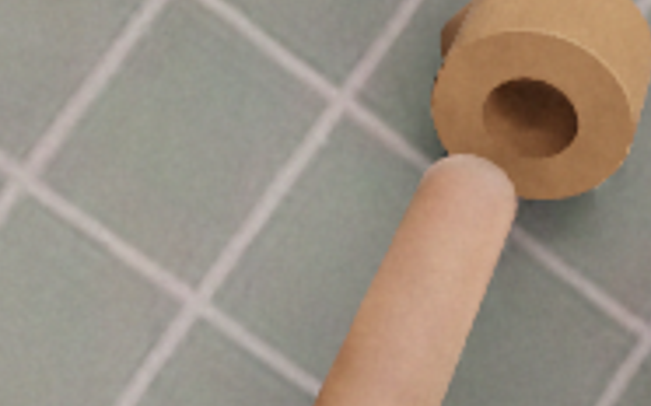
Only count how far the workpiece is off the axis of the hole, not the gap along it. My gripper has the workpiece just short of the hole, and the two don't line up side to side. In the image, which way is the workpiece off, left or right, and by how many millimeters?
Left, 4.4 mm
